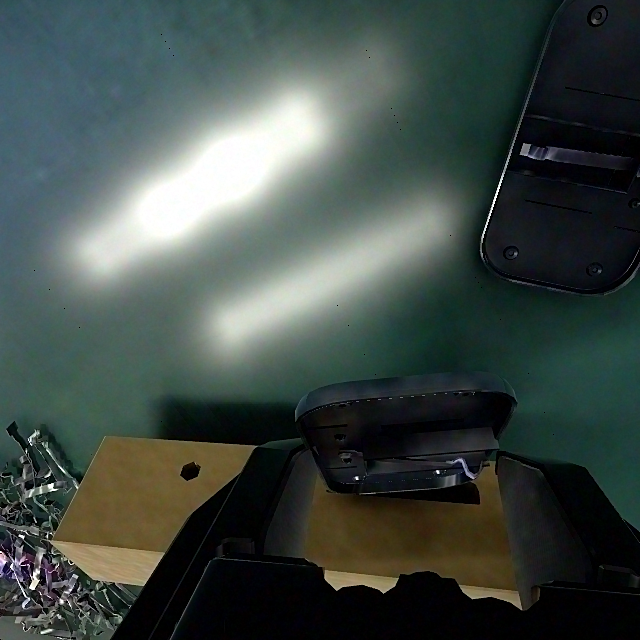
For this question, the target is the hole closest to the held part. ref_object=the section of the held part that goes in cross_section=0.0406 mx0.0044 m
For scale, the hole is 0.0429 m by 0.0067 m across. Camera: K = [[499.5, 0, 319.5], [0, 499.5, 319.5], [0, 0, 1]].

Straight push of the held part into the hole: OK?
Not yet. Tilt the held part's tail end 15° further from the camera, pivoting on its leading end. Turn it 9° clockwise, as seen from its tail end. Then slide it straight in.
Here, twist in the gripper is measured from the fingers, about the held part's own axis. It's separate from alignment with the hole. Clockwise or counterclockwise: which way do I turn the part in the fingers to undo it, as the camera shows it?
clockwise
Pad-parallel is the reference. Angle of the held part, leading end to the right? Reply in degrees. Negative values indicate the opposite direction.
1
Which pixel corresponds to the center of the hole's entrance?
[401, 487]
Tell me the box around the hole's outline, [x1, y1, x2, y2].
[326, 471, 479, 503]
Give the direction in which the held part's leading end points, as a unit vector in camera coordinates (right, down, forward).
[0.13, 0.52, 0.84]
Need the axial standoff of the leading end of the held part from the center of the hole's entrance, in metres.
0.0012
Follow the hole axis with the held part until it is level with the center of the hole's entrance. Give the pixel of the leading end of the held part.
[399, 486]
